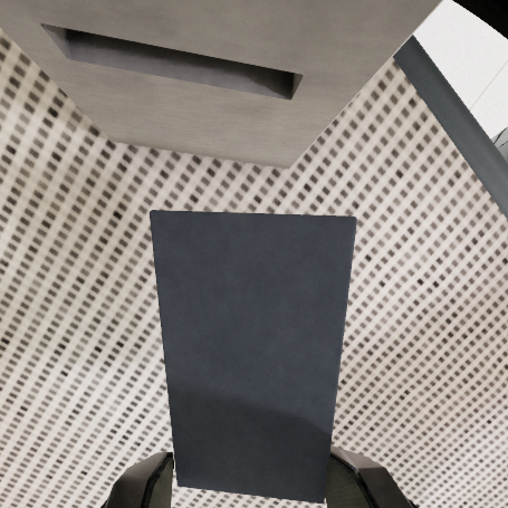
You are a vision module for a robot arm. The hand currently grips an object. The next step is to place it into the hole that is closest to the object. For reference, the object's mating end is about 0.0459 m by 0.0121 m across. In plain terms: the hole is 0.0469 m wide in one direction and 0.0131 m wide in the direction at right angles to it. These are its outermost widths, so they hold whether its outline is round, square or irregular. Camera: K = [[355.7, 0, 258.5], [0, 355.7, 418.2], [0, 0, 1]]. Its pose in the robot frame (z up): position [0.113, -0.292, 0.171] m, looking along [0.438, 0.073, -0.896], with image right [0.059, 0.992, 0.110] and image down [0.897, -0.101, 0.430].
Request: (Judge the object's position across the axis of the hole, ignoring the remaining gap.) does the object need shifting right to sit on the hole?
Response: no

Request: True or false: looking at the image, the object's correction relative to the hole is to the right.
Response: False

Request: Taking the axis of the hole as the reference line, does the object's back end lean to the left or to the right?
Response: Right

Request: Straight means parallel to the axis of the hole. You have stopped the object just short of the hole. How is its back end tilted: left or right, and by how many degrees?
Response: Right, 4.1°

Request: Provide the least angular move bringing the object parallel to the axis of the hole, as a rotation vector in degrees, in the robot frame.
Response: [0, 0, -4]

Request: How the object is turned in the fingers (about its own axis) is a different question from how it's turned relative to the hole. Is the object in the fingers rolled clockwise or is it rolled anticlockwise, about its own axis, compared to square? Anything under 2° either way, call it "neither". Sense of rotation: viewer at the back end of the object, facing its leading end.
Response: Anticlockwise

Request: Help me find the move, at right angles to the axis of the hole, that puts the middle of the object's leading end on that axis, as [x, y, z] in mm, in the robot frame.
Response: [-2.8, -16.6, -1.3]

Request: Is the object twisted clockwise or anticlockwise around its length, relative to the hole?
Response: Anticlockwise

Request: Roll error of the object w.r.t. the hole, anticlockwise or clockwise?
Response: Anticlockwise

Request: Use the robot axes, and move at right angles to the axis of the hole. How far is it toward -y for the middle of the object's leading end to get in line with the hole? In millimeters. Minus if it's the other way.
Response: 16.6

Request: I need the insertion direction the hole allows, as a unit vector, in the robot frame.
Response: [-0.99, 0.17, 0.00]
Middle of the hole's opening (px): (181, 66)
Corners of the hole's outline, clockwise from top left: (39, 22), (304, 74), (291, 100), (67, 59)
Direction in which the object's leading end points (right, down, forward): [0.04, -0.91, -0.42]
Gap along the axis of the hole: 23.9 mm
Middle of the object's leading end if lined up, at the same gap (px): (179, 205)
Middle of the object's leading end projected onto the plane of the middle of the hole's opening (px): (266, 80)
